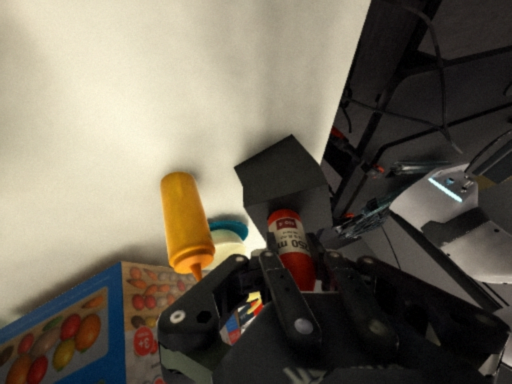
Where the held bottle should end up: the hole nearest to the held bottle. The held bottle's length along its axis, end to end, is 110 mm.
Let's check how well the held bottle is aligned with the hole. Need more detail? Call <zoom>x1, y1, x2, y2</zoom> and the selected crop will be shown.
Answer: <zoom>200, 190, 350, 340</zoom>
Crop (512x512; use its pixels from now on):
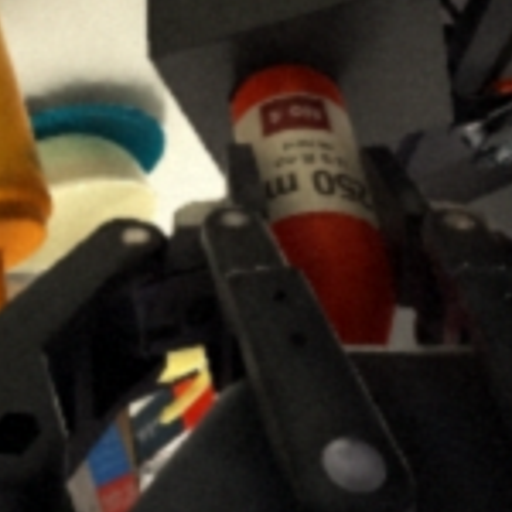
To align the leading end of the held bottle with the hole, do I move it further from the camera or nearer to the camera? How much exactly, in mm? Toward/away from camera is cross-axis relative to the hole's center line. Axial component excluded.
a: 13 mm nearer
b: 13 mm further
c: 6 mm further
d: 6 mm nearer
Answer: c
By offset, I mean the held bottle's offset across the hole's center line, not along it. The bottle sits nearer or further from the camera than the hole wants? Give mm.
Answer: Nearer, 6 mm.
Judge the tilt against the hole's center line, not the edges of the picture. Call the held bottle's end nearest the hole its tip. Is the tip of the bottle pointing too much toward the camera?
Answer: No
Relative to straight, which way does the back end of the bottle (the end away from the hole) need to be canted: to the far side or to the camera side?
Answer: Far side
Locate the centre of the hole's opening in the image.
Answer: (283, 102)
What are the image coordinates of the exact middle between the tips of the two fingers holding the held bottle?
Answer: (302, 178)
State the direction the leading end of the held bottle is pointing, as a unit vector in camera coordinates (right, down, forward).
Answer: [-0.02, -0.55, 0.84]
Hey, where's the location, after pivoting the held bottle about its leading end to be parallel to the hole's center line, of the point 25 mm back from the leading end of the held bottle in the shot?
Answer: (299, 177)
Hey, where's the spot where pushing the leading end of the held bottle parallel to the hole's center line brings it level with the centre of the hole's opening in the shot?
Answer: (282, 91)
